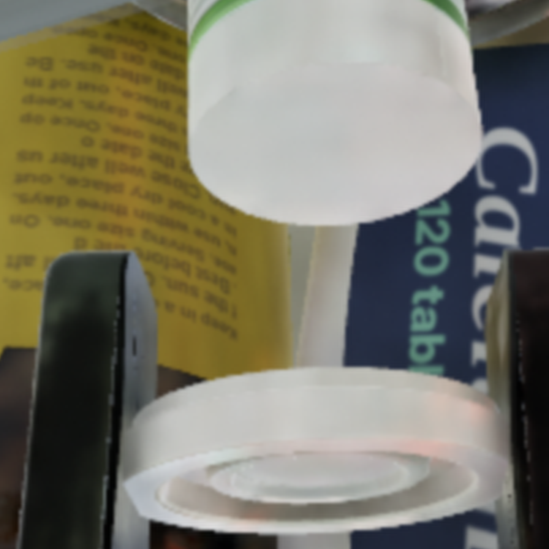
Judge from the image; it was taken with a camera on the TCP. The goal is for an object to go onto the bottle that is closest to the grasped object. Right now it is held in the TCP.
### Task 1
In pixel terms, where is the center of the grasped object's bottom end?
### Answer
[316, 422]
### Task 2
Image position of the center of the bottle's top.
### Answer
[336, 151]
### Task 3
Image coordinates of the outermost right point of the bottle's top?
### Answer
[483, 142]
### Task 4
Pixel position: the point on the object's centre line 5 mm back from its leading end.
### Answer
[318, 482]
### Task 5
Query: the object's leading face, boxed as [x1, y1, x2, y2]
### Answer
[131, 365, 499, 468]
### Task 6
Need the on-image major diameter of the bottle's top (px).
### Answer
295
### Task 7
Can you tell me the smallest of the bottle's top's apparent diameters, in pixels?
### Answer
164
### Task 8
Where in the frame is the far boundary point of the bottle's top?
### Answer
[339, 228]
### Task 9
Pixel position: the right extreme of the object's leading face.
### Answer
[500, 414]
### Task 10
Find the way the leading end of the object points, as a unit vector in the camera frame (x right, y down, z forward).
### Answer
[-0.04, -0.85, 0.52]
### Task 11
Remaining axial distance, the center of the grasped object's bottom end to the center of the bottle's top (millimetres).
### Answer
28.1 mm
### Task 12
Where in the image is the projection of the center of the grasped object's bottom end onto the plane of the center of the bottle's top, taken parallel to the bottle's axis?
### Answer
[303, 149]
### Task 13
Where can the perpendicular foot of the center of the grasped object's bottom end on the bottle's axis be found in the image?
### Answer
[354, 423]
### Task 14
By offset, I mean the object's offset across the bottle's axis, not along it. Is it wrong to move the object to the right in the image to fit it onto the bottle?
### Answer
No
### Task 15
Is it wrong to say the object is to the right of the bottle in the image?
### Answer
Yes
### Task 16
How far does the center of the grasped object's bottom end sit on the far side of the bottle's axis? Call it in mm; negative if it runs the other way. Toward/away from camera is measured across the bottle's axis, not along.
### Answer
-0.7
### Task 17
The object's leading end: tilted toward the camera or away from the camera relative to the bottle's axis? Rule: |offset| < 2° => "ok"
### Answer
toward
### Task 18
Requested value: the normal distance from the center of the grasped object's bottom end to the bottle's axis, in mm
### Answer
3.3
